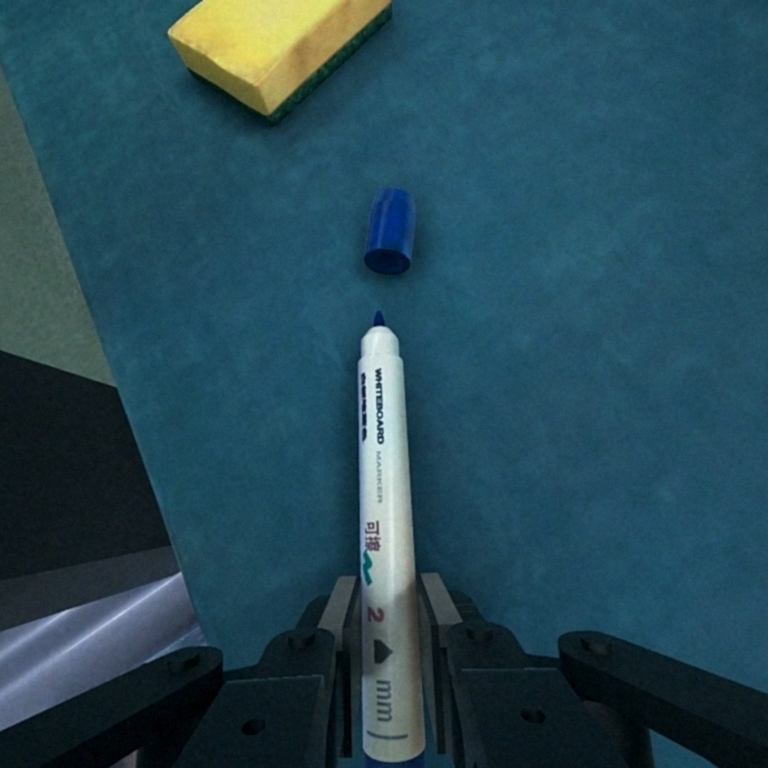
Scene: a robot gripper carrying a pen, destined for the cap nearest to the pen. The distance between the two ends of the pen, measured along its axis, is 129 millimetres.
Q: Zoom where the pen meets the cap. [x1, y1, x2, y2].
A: [230, 200, 490, 460]
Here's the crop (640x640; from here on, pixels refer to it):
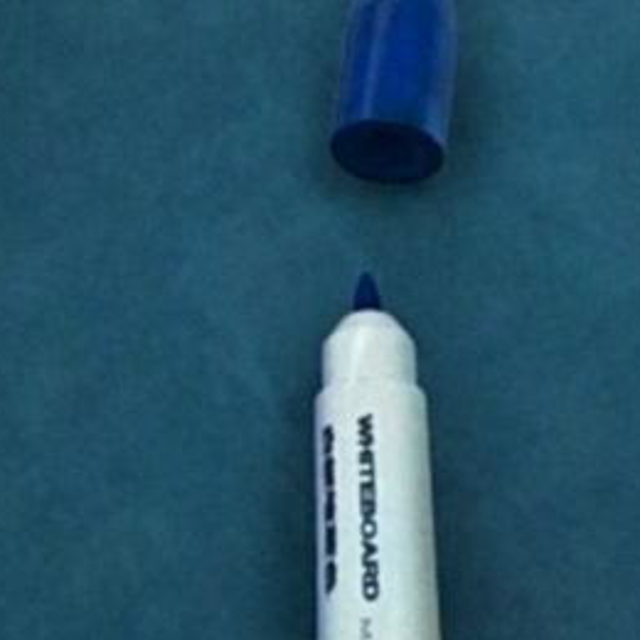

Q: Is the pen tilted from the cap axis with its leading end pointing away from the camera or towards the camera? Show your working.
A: If it were straight, the pen would be seen about 66° from end-on
It's seen about 58° from end-on
Its tail end leans 66 - 58 = 8° towards the camera, so its leading end points away from the camera
=> away

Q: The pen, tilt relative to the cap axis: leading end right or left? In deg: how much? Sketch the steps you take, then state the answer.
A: Leading end at (366, 276)
50 mm back along its center line: (377, 610)
If it were straight, that would be at (325, 614)
The difference has a component of 50.8 px right
At about 7.53 px/mm, that's 50.8 / 7.53 = 6.7 mm
Its tail end leans asin(6.7 / 50) = 8° that way, so its leading end points left
=> left, 8°

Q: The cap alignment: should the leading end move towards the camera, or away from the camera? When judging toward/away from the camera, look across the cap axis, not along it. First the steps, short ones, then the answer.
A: Leading end at (366, 276), cap at (386, 155)
Gap along the axis ≈ 25.6 mm
Pushed straight in, it lands at (384, 125)
Its miss has a component of 28.9 px towards the camera
Scale that way ≈ 3.53 px/mm
Offset = 28.9 / 3.53 = 8.2 mm
=> away

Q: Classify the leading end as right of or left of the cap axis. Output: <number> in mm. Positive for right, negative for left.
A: -0.9

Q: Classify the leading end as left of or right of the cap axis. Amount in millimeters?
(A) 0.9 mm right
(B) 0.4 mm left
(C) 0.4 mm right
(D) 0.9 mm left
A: D

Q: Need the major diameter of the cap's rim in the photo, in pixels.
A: 84 px

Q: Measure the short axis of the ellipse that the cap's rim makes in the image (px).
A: 46 px

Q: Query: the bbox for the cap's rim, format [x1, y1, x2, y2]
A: [344, 130, 428, 177]

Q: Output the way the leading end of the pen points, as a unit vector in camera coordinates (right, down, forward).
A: [-0.04, -0.93, 0.36]
